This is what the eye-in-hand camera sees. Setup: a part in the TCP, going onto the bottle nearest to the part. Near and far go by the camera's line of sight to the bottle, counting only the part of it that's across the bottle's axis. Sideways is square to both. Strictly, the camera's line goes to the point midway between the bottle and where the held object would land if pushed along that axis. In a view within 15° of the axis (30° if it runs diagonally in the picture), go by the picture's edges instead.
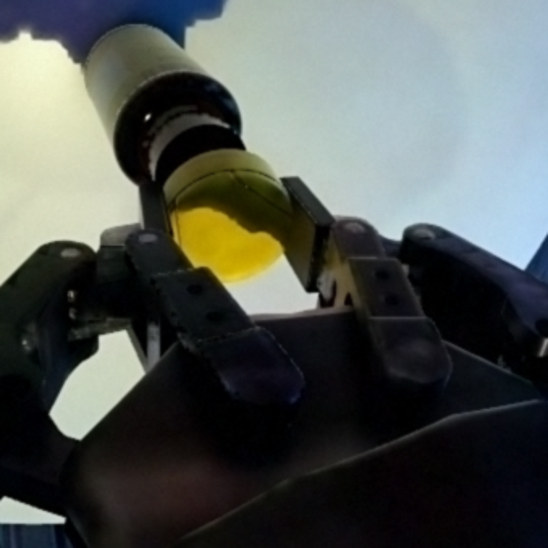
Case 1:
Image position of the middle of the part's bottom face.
(220, 202)

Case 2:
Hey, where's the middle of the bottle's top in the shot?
(202, 169)

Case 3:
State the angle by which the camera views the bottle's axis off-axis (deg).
35°

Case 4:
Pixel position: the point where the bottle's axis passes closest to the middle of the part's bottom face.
(214, 187)

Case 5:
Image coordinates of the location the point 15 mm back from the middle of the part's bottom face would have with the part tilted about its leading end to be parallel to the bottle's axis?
(238, 229)

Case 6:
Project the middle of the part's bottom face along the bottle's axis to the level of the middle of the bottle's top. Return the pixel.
(208, 184)

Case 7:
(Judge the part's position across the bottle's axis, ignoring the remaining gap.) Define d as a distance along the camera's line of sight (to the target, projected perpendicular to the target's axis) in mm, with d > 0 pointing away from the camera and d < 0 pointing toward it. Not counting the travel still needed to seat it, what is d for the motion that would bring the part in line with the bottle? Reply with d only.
-6.3

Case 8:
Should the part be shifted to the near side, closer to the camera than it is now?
Yes

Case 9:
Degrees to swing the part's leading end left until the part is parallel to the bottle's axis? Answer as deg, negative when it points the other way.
+10

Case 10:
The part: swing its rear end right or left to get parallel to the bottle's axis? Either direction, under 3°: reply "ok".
Right
